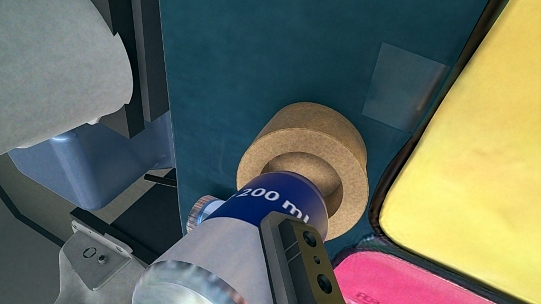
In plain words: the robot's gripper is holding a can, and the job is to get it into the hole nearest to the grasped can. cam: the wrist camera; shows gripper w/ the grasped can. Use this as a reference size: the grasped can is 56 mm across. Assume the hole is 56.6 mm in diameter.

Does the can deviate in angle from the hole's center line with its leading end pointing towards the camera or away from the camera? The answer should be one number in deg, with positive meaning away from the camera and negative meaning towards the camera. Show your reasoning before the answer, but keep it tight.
Leading end at [288, 207]
50 mm back along its center line: [253, 254]
If it were straight, that would be at [270, 266]
The difference has a component of 5.2 px towards the camera
At about 1.54 px/mm, that's 5.2 / 1.54 = 3.4 mm
Its back end leans asin(3.4 / 50) = 4° that way, so its leading end points away from the camera
So: 4
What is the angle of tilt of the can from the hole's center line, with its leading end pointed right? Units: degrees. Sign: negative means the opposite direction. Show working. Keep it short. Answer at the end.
Leading end at [288, 207]
50 mm back along its center line: [253, 254]
If it were straight, that would be at [270, 266]
The difference has a component of 19.3 px left
At about 2.1 px/mm, that's 19.3 / 2.1 = 9.2 mm
Its back end leans asin(9.2 / 50) = 11° that way, so its leading end points right
So: 11
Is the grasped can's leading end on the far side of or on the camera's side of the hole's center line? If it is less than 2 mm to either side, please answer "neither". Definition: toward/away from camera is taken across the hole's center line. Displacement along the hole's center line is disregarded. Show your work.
Leading end at [288, 207], hole at [299, 190]
Gap along the axis ≈ 14.4 mm
Pushed straight in, it lands at [291, 195]
Its miss has a component of 6.4 px away from the camera
Scale that way ≈ 1.27 px/mm
Offset = 6.4 / 1.27 = 5.0 mm
So: far side
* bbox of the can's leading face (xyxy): [252, 170, 326, 241]
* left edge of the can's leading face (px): [253, 193]
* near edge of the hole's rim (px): [309, 153]
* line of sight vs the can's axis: 34 degrees
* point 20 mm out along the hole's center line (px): [294, 207]
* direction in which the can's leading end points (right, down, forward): [0.38, -0.28, 0.88]
